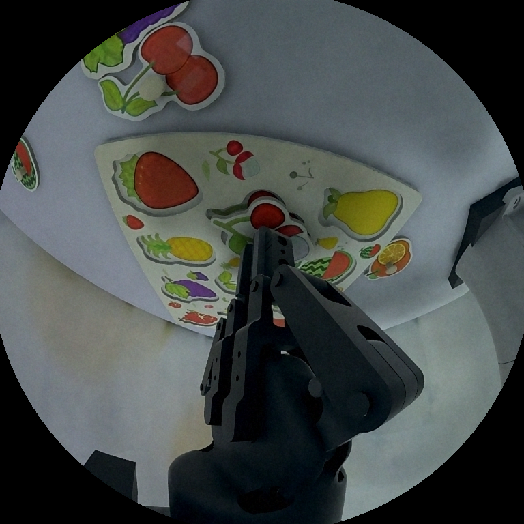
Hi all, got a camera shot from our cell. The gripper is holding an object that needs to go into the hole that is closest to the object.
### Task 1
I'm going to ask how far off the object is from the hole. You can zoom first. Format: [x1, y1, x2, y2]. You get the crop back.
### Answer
[150, 140, 330, 320]
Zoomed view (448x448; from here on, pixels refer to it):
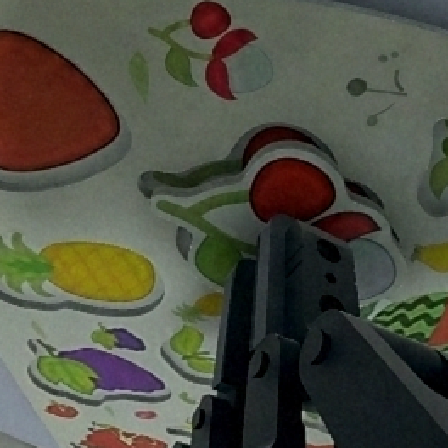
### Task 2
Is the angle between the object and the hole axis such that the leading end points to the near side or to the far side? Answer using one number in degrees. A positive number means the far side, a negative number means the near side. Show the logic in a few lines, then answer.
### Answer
If it were straight, the object would be seen about 45° from end-on
It's seen about 46° from end-on
Its tail end leans 46 - 45 = 1° to the far side, so its leading end points to the near side
So: -1
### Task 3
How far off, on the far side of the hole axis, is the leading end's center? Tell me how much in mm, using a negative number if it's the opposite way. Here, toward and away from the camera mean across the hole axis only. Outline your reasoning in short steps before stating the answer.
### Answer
Leading end at (286, 242), hole at (278, 230)
Gap along the axis ≈ 1.2 mm
Pushed straight in, it lands at (286, 239)
Its miss has a component of 8.7 px to the far side
Scale that way ≈ 2.58 px/mm
Offset = 8.7 / 2.58 = 3.4 mm
So: 3.4
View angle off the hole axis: 43 degrees
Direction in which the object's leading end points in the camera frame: [-0.01, -0.80, 0.60]
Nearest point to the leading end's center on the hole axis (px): (278, 233)
